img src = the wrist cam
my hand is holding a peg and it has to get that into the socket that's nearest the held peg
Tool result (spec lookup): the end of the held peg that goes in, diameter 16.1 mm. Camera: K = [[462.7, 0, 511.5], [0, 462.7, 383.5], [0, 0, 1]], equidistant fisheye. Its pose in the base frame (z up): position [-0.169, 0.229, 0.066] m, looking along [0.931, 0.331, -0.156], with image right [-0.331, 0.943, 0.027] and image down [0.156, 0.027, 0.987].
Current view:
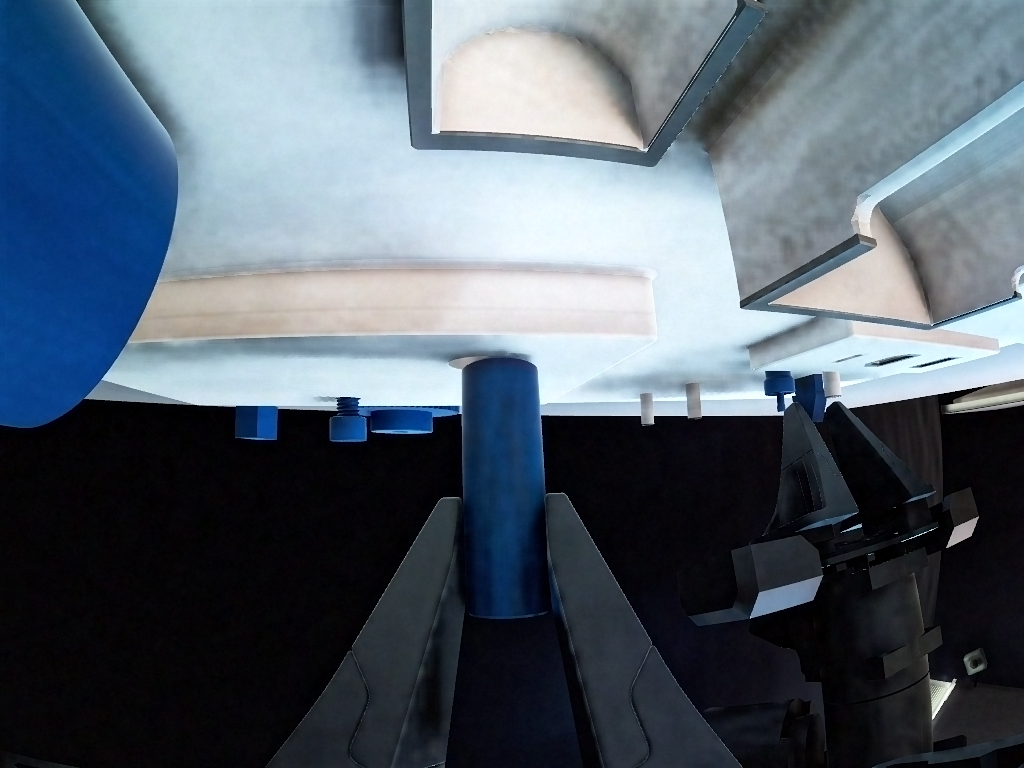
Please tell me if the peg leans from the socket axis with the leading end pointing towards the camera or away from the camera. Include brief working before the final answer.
If it were straight, the peg would be seen about 79° from end-on
It's seen about 68° from end-on
Its tail end leans 79 - 68 = 11° towards the camera, so its leading end points away from the camera
=> away
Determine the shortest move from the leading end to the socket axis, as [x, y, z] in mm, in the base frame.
[5.7, -1.2, 0.0]
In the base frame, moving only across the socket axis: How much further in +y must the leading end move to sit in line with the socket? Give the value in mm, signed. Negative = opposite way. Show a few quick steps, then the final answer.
Move right ≈ -2.8 mm, along [-0.30, 0.96, 0.00]
Move away from the camera ≈ 5.1 mm, along [0.96, 0.30, 0.00]
y: -2.8 × 0.96 + 5.1 × 0.3 = -1.2 mm
=> -1.2
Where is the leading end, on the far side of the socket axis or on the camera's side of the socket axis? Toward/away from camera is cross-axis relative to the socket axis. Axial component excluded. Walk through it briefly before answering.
Leading end at (499, 370), socket at (486, 364)
Gap along the axis ≈ 2.4 mm
Pushed straight in, it lands at (499, 359)
Its miss has a component of 4.7 px towards the camera
Scale that way ≈ 0.94 px/mm
Offset = 4.7 / 0.94 = 5.0 mm
=> camera's side
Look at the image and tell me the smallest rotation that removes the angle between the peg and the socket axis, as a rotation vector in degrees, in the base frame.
[-3, 11, 0]
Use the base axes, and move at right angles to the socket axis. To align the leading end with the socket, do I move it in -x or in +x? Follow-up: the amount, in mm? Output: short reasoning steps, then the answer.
Move right ≈ -2.8 mm, along [-0.30, 0.96, 0.00]
Move away from the camera ≈ 5.1 mm, along [0.96, 0.30, 0.00]
x: -2.8 × -0.3 + 5.1 × 0.96 = 5.7 mm
=> +x, 5.7 mm
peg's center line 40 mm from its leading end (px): (506, 565)
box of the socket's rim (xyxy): [448, 356, 524, 371]
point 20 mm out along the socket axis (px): (488, 454)
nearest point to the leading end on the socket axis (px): (486, 374)
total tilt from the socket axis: 11 degrees
